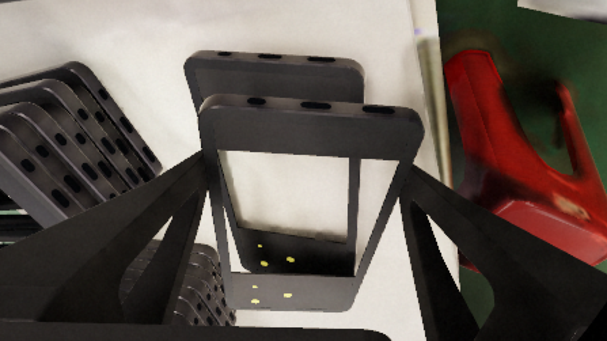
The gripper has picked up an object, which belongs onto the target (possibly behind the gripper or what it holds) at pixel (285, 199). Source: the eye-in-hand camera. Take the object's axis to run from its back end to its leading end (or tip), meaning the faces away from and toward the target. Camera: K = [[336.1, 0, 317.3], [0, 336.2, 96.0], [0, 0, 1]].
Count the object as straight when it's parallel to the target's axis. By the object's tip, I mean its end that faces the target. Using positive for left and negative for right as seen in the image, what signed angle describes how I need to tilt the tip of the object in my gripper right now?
-12°
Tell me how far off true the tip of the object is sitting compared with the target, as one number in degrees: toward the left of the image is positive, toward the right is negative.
12°
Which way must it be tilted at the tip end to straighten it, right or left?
right
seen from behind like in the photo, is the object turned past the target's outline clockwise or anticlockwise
clockwise
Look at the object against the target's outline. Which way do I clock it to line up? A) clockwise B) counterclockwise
B
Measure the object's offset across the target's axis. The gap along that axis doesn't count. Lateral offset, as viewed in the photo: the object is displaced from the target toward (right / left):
Right
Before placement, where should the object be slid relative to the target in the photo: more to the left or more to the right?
It should be slid more to the left.
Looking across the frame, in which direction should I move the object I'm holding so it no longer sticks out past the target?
To the left.
